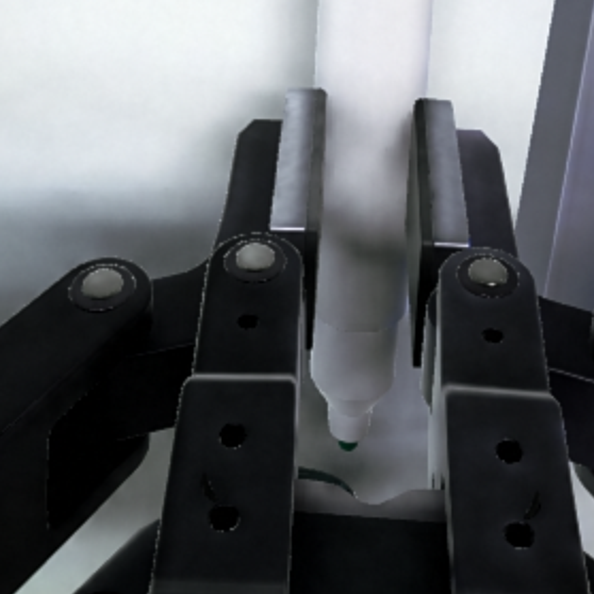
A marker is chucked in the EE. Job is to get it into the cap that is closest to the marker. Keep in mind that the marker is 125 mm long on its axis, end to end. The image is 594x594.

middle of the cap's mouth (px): [311, 495]
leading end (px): [347, 447]
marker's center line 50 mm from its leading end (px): [363, 199]
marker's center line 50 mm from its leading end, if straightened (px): [384, 180]
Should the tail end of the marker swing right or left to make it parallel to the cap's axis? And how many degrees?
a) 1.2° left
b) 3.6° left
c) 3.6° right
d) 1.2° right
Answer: c
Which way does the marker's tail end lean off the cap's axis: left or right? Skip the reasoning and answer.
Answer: left
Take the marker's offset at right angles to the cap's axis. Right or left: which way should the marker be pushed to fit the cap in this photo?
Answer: It should be pushed to the left.
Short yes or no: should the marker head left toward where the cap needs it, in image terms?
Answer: Yes
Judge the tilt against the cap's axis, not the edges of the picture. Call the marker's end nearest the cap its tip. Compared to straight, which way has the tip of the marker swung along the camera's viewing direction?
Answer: Away from the camera
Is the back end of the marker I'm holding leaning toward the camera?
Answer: Yes.
